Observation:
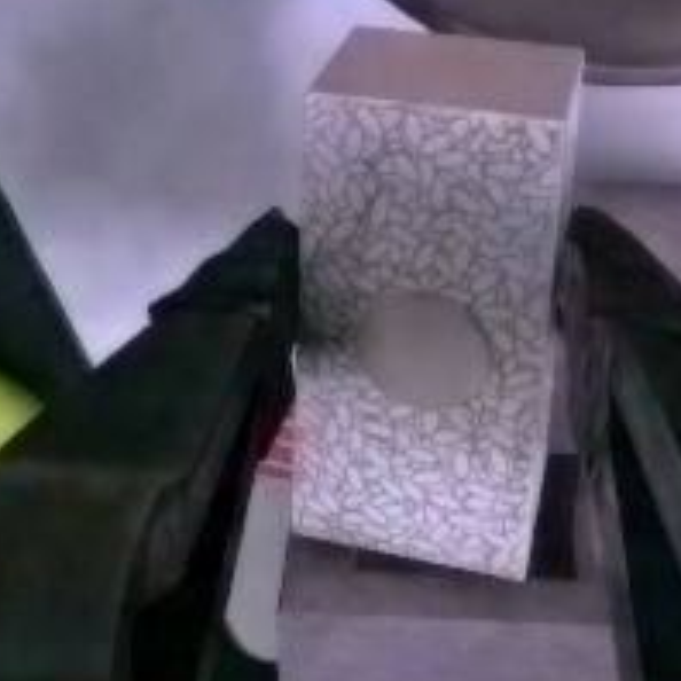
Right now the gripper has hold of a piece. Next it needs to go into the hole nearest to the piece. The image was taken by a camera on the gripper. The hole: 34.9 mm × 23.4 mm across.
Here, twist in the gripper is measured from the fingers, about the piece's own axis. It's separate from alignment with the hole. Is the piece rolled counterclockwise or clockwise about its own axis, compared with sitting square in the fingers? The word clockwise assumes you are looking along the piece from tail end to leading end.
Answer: clockwise
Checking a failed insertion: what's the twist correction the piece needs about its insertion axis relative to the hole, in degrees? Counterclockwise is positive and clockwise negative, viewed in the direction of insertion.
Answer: 12°
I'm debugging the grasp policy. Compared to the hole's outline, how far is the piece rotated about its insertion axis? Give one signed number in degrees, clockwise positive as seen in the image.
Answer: 12°
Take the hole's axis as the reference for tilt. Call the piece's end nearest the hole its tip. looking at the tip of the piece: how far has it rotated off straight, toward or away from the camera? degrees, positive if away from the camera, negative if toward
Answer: -3°
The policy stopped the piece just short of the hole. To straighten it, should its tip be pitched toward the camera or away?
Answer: Its tip should be pitched away from the camera.
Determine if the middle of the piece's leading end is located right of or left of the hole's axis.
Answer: left
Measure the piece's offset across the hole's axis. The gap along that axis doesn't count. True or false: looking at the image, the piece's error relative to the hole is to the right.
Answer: False
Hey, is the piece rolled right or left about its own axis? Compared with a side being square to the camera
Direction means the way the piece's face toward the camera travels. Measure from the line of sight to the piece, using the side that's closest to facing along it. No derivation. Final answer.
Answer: left
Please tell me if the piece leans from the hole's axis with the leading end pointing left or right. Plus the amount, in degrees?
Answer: 0°
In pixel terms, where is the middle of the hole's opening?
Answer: (471, 509)
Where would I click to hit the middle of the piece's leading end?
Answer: (421, 499)
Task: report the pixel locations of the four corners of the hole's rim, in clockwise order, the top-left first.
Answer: (359, 445), (580, 454), (599, 581), (349, 570)
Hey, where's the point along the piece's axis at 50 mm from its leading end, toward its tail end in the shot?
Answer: (431, 207)
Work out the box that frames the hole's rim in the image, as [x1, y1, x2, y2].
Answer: [349, 445, 599, 581]
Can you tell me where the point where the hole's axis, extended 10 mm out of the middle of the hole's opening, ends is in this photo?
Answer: (474, 458)
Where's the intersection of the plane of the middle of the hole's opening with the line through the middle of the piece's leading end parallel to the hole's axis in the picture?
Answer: (421, 505)
